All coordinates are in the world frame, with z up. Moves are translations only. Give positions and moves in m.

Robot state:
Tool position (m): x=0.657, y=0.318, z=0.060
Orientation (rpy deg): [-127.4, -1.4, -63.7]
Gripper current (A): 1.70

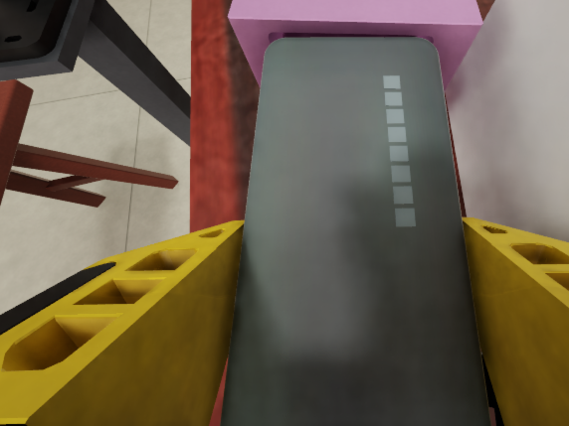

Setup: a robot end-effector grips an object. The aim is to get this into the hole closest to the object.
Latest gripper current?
1.70 A
